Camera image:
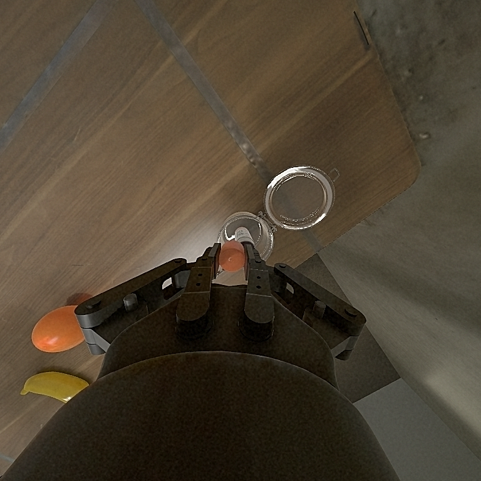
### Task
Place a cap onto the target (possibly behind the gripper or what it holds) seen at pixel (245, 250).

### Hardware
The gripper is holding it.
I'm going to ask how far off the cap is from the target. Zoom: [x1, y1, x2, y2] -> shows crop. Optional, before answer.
[180, 210, 280, 310]
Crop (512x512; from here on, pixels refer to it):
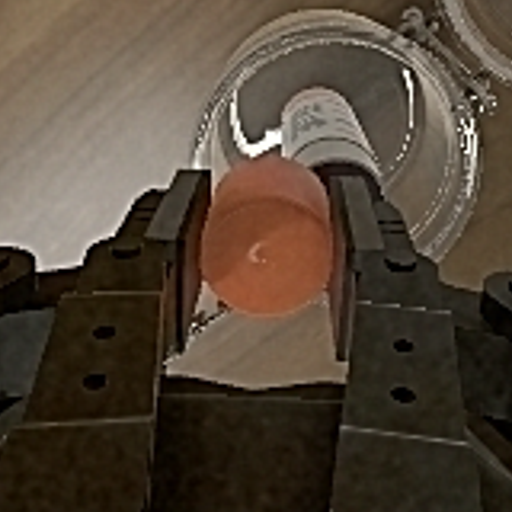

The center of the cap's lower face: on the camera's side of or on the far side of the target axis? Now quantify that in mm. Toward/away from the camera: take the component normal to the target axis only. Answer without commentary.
2.7 mm to the camera's side

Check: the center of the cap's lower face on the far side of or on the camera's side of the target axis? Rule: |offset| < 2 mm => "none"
Camera's side

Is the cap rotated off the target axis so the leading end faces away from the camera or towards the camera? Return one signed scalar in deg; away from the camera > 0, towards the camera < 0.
-4

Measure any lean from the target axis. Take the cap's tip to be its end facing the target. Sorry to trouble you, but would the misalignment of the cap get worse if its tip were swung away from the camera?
No

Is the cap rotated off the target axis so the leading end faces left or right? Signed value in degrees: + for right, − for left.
1

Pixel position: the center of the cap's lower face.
(270,211)

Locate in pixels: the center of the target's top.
(337,208)

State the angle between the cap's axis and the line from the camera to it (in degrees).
23

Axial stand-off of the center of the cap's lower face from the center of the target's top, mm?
5.3 mm

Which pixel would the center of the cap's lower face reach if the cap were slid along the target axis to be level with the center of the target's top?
(270,203)
